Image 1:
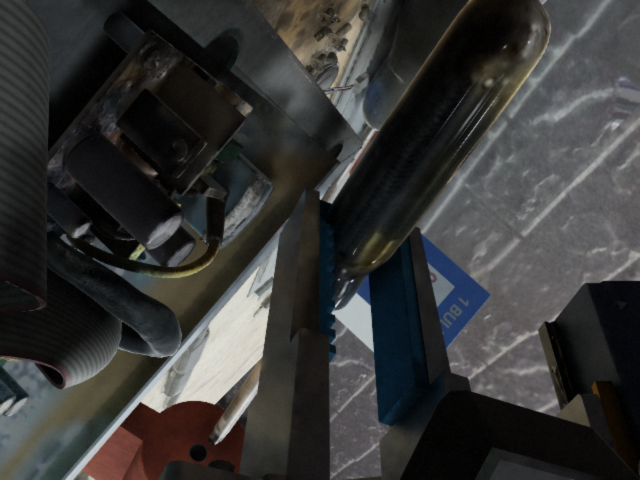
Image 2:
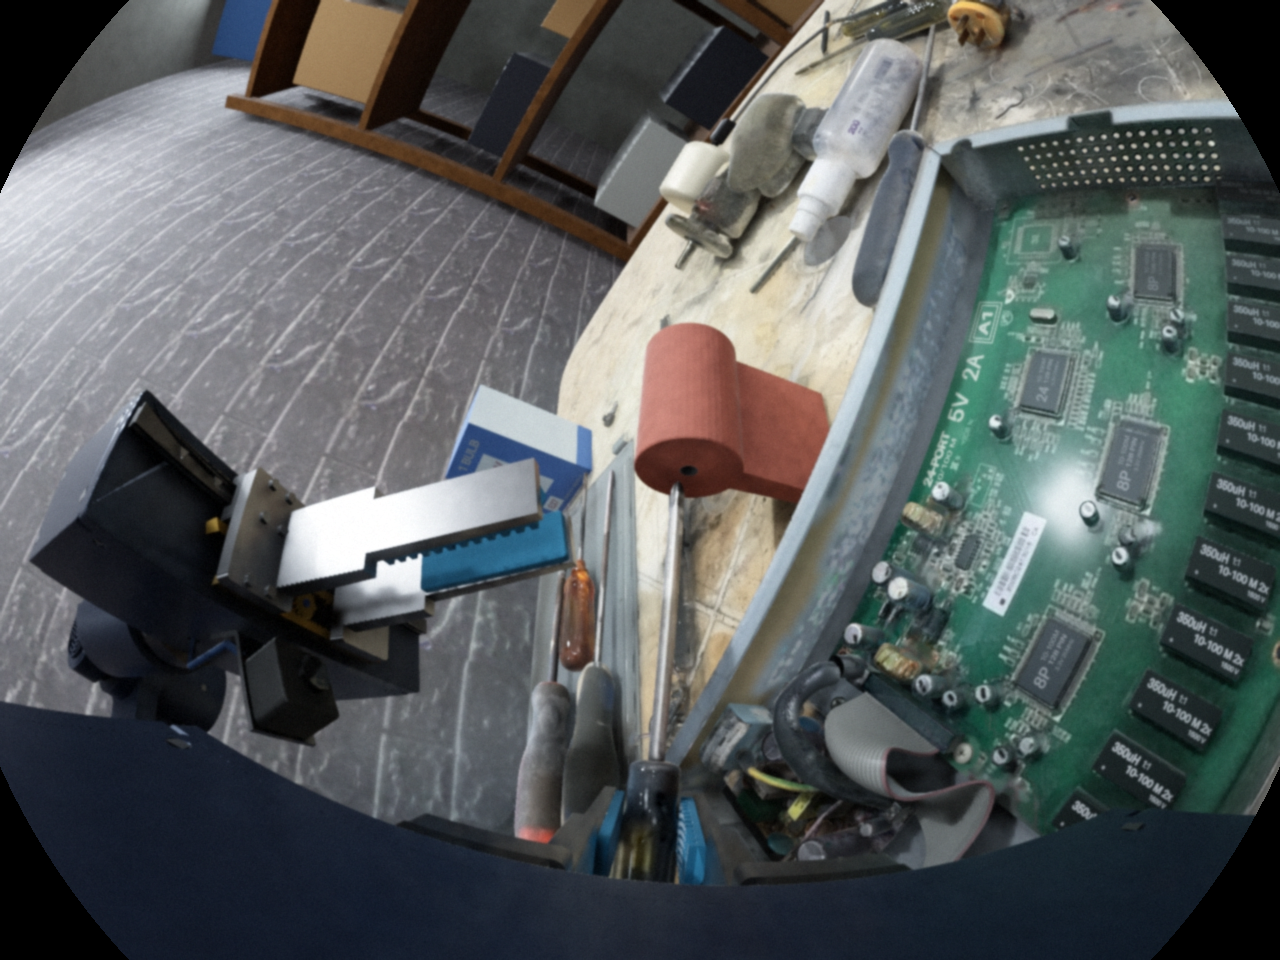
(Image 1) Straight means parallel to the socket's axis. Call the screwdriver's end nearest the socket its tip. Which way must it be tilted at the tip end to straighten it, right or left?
right

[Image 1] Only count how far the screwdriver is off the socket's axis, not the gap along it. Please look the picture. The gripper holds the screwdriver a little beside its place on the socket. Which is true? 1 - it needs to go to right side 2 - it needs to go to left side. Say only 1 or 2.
2

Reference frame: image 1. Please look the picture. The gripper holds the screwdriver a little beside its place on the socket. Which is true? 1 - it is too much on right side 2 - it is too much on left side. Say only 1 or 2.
1

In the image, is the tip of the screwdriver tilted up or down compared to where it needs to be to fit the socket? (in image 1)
down

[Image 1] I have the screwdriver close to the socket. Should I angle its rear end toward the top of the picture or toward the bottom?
Bottom

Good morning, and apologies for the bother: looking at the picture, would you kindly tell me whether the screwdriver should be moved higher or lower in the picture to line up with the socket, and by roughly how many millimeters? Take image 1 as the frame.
Lower, by 2.9 mm

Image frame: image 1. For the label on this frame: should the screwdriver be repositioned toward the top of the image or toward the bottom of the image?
Bottom

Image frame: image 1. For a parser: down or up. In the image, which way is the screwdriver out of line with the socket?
up
